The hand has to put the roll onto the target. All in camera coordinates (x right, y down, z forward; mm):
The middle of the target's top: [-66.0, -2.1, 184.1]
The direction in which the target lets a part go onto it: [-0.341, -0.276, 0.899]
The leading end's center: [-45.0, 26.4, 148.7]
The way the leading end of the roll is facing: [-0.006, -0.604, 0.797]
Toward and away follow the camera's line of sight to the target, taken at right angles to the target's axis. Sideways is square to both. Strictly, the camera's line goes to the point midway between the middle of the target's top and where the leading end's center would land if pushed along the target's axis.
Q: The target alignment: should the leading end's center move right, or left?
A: left
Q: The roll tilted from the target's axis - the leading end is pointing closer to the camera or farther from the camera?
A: closer
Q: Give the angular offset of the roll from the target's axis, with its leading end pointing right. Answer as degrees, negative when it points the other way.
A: 19
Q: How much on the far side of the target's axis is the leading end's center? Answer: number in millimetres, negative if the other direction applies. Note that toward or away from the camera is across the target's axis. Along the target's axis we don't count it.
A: 16.9
